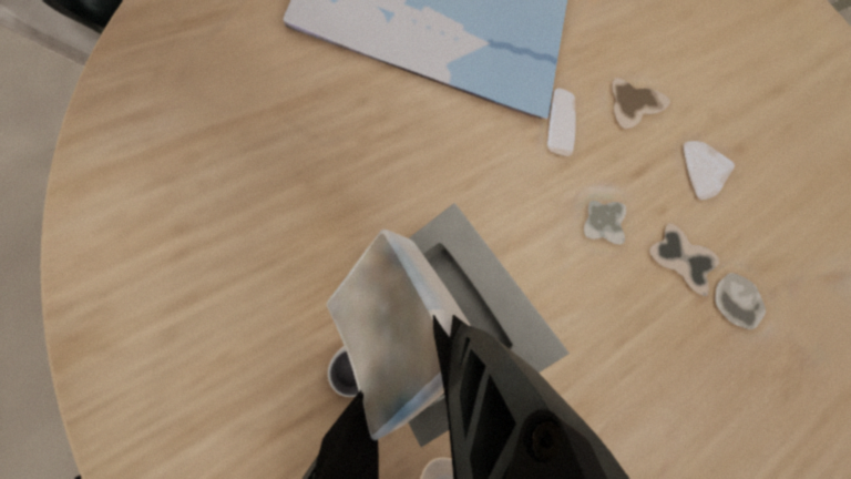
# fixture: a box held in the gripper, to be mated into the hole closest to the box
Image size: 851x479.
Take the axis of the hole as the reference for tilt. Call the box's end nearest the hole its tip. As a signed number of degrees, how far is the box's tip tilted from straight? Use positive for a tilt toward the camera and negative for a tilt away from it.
+14.8°
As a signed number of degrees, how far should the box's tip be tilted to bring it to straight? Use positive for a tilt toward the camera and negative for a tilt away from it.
-14.8°
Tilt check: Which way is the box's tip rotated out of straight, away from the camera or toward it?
The tip is rotated 14.8° toward the camera.
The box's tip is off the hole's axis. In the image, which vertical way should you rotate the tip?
Up
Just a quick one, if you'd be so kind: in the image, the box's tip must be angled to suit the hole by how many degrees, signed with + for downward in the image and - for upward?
-5.1°
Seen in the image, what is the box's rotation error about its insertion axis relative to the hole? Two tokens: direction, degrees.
anticlockwise 3.4
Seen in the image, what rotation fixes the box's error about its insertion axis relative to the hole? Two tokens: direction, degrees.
clockwise 3.4
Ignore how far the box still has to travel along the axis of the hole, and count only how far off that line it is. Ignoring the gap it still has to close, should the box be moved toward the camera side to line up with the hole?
Yes
